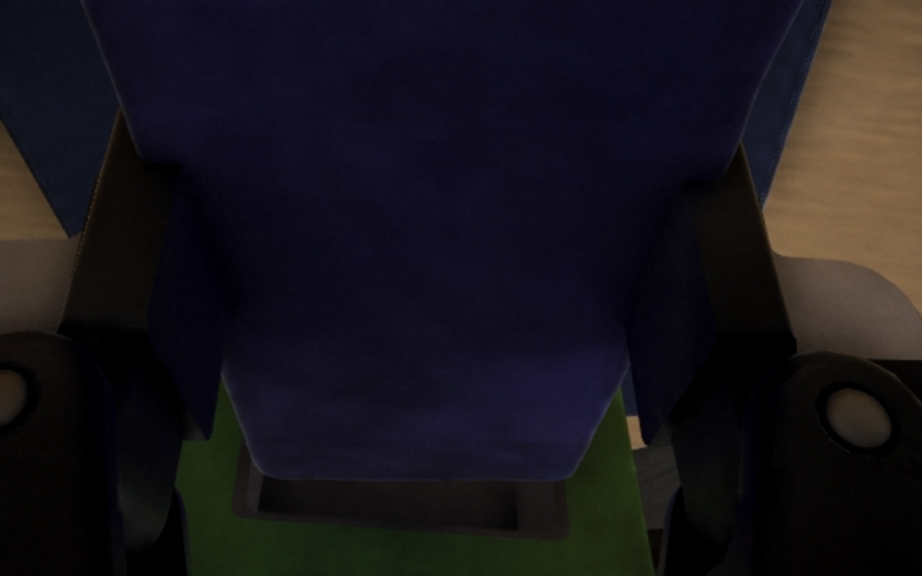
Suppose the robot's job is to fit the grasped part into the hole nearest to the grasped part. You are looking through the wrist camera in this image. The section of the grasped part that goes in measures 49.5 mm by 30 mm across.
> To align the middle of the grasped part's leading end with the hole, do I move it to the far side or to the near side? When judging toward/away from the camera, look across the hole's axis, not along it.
far side

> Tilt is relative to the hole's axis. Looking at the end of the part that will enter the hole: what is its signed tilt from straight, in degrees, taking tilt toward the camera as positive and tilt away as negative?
-8°

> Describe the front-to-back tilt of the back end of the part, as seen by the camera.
Leaning toward the camera

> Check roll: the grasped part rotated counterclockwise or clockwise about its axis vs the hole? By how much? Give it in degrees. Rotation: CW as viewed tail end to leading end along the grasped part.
1° counterclockwise

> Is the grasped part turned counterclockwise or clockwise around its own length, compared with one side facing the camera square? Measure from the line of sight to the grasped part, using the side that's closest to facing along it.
counterclockwise

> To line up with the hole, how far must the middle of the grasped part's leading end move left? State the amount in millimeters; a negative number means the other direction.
0.4
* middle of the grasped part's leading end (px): [418, 399]
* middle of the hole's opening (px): [407, 435]
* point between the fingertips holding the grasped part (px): [431, 87]
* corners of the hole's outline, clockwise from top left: [272, 348], [541, 373], [558, 533], [241, 512]
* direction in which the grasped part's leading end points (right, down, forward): [-0.07, 0.58, 0.81]
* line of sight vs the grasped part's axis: 27°
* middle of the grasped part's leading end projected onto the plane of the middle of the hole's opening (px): [407, 445]
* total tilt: 9°
